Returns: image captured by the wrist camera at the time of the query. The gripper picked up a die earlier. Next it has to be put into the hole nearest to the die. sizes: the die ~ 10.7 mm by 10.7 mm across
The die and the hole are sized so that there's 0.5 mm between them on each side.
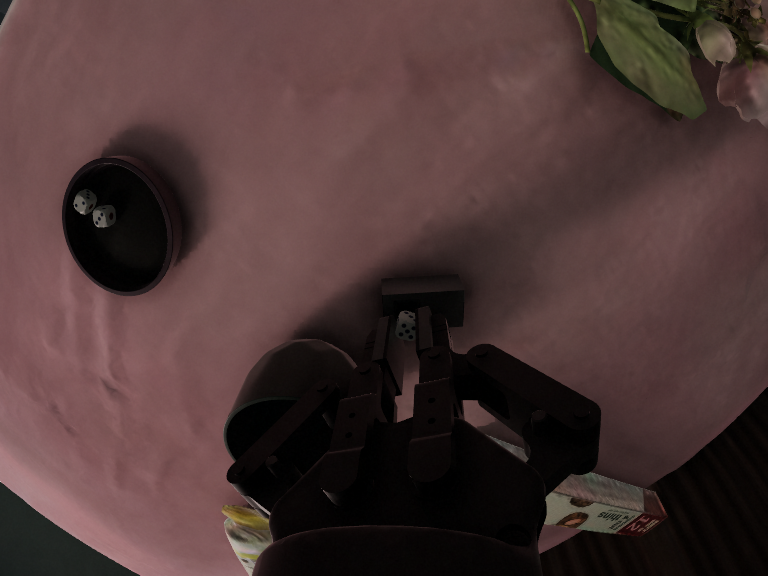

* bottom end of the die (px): (408, 320)
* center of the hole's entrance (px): (406, 311)
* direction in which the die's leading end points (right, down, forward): [0.09, -0.42, 0.90]
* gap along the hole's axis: 8.5 mm
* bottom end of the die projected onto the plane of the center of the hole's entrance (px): (406, 311)
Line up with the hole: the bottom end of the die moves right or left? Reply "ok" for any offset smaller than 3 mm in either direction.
ok
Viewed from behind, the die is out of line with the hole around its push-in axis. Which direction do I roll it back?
Counterclockwise
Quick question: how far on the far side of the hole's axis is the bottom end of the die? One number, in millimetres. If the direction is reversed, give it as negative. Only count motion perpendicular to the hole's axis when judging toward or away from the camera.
0.3
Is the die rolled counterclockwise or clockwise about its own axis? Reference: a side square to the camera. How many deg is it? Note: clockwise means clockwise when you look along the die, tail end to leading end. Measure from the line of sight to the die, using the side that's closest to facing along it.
13° clockwise
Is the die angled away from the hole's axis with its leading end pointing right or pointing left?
right
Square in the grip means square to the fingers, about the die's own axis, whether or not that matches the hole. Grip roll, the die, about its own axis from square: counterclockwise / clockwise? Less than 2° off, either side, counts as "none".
clockwise
